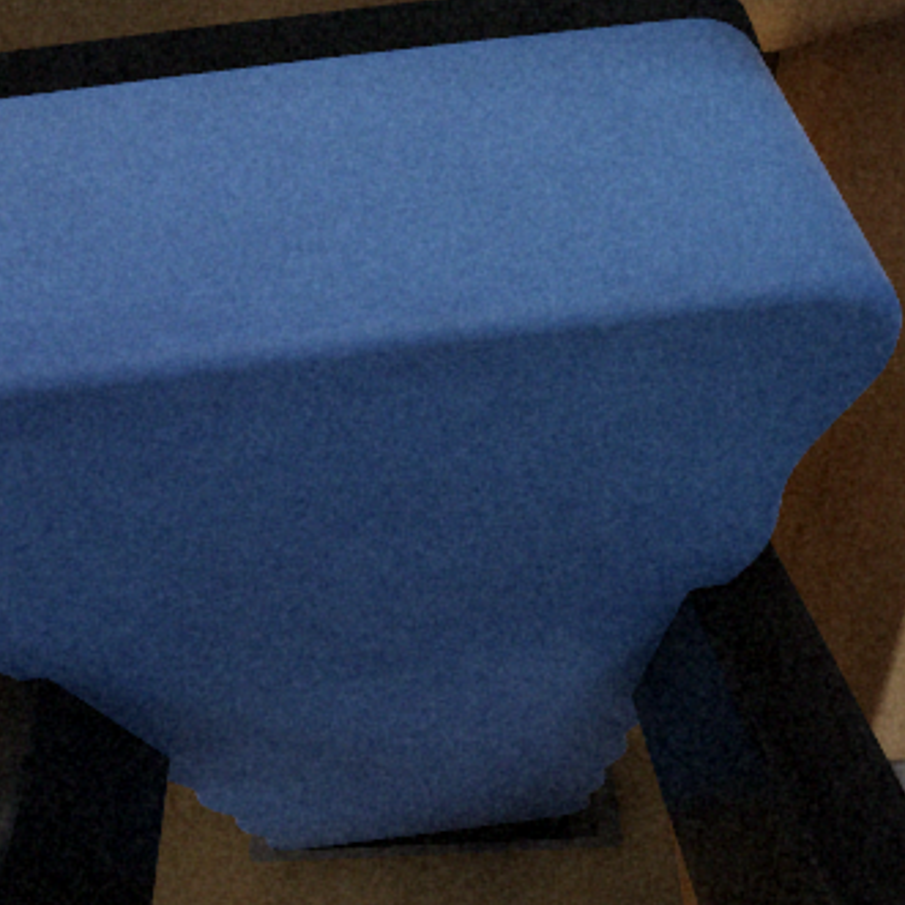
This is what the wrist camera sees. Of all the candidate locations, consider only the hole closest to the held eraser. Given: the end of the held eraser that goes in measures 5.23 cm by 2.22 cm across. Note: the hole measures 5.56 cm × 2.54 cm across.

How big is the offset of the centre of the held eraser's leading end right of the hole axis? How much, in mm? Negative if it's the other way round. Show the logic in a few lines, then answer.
Leading end at (423, 768), hole at (432, 769)
Gap along the axis ≈ 2.2 mm
Pushed straight in, it lands at (424, 771)
Its miss has a component of 8.7 px left
Scale that way ≈ 5.75 px/mm
Offset = 8.7 / 5.75 = 1.5 mm
Answer: -1.5
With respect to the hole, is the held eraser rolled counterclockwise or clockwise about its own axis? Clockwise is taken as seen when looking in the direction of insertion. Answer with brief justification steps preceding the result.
Across its leading end, its midline runs from (284, 785) to (562, 750)
Matched to the hole, that would run from (284, 775) to (563, 761)
So it's rolled about 4° counterclockwise
Answer: Counterclockwise
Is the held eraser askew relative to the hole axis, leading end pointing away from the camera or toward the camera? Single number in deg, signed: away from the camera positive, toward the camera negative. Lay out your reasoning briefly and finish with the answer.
If it were straight, the held eraser would be seen about 17° from end-on
It's seen about 15° from end-on
Its back end leans 17 - 15 = 2° toward the camera, so its leading end points away from the camera
Answer: 2
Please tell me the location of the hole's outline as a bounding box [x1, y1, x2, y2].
[268, 694, 602, 851]
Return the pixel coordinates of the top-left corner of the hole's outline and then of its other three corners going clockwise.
(278, 708), (582, 694), (602, 837), (268, 851)
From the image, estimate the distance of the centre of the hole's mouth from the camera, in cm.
13.1 cm
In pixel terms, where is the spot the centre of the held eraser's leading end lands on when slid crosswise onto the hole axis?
(432, 765)
